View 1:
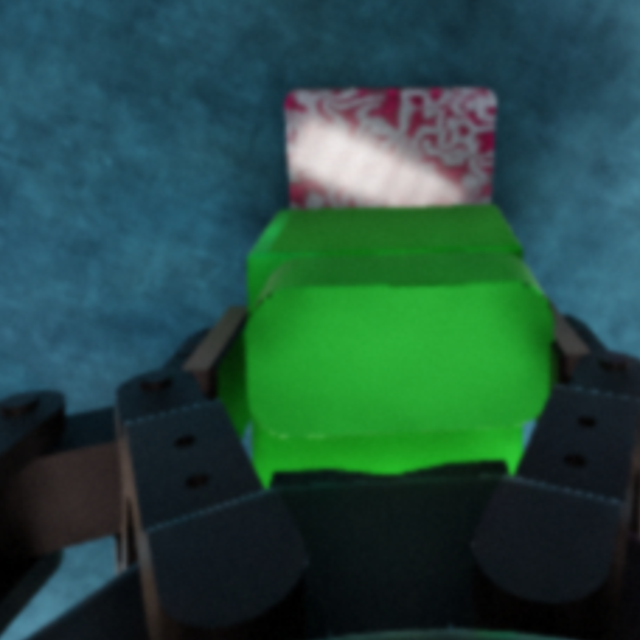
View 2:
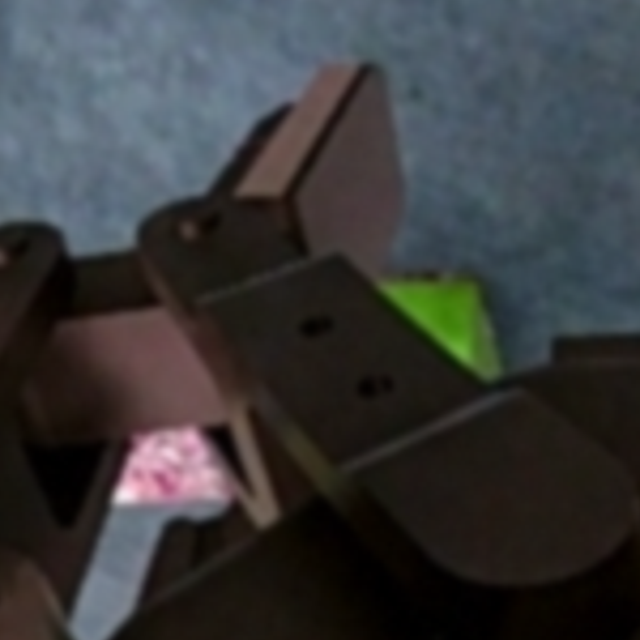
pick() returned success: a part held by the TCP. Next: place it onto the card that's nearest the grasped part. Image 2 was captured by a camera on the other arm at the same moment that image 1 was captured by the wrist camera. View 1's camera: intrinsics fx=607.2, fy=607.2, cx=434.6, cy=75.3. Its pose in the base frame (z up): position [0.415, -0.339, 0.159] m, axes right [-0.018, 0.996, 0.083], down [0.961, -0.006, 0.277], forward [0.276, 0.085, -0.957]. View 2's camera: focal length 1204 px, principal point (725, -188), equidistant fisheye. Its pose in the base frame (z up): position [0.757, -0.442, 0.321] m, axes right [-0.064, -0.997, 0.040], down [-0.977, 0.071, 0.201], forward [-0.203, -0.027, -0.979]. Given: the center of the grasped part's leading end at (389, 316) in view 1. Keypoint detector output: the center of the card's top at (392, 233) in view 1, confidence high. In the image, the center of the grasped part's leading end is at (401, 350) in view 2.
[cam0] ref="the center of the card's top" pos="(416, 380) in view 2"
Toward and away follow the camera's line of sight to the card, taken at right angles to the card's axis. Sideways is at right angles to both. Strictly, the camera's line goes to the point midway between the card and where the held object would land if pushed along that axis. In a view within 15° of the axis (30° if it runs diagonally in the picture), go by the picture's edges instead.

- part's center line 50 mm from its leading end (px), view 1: (387, 428)
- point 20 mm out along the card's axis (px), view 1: (393, 273)
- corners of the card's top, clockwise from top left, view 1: (283, 88), (497, 87), (484, 355), (297, 363)
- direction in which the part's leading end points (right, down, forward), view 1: [-0.07, -0.06, 1.00]
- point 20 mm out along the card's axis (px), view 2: (405, 418)
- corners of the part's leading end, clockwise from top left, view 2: (284, 284), (476, 280), (513, 407), (337, 409)
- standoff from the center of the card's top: 10.0 mm
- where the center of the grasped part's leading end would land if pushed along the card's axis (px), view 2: (407, 332)
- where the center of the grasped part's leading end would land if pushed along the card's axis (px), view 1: (389, 294)

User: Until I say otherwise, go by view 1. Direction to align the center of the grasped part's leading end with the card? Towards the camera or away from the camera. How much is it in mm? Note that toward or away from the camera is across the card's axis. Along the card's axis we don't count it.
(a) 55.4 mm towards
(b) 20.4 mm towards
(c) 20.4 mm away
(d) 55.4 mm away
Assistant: b

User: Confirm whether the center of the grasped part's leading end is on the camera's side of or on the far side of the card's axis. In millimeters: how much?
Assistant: far side, 20.4 mm

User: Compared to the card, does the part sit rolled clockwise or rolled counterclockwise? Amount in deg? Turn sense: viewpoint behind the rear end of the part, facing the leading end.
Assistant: counterclockwise, 0.5°

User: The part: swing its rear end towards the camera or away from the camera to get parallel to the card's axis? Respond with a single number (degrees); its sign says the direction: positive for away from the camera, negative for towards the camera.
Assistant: 12.8

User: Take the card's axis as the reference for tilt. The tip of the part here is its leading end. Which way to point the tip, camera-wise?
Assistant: Toward the camera.

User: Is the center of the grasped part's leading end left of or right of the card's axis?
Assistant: left

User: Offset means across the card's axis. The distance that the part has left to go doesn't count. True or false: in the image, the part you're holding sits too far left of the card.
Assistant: True

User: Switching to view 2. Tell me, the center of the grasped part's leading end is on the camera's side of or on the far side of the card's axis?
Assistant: camera's side

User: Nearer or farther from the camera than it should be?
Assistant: nearer
